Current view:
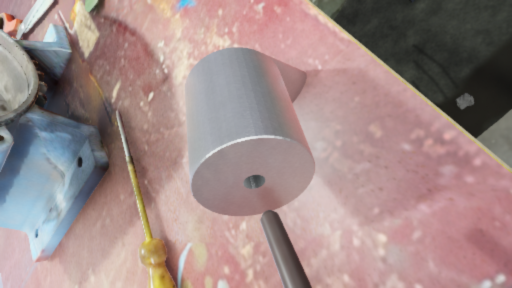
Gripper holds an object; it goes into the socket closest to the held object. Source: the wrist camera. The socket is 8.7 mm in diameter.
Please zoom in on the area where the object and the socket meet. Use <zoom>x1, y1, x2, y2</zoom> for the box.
<zoom>140, 78, 350, 288</zoom>
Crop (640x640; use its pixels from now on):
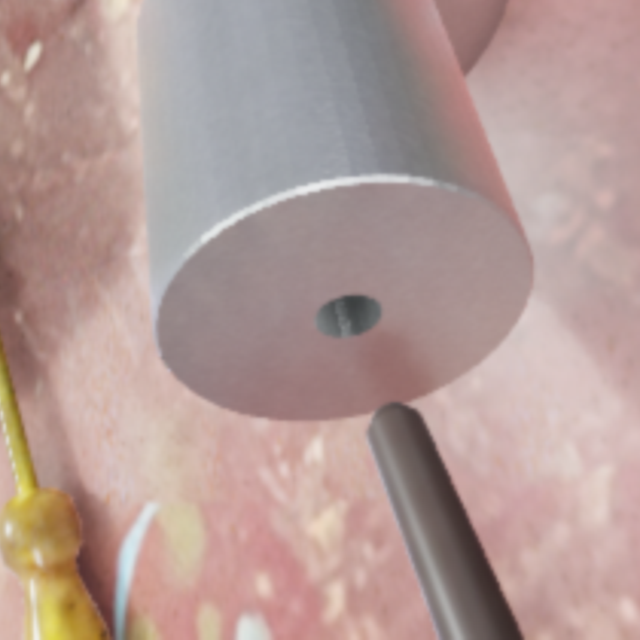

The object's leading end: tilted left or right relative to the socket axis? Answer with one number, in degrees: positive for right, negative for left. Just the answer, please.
-7.5

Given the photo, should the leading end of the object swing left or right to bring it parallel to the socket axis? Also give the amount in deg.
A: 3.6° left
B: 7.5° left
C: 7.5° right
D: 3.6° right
C

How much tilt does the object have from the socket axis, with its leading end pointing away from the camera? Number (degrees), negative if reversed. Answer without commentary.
2.1

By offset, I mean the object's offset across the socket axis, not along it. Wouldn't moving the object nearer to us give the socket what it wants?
No

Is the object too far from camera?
No

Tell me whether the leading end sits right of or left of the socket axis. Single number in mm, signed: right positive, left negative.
2

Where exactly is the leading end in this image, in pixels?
[389, 413]

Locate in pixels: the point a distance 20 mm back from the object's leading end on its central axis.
[454, 574]

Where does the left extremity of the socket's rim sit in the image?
[314, 324]

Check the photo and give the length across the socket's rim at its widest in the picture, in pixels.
68 px

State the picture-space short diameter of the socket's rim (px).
41 px

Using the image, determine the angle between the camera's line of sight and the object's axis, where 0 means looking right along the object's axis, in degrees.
57.5°

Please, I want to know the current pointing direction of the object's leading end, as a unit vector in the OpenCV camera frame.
[-0.30, -0.65, 0.69]

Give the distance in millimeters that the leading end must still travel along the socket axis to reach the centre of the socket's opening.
18 mm

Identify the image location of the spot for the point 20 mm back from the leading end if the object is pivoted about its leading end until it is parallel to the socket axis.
[429, 585]

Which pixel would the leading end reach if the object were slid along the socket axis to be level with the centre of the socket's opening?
[360, 290]

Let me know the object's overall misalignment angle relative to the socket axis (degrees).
7.8°
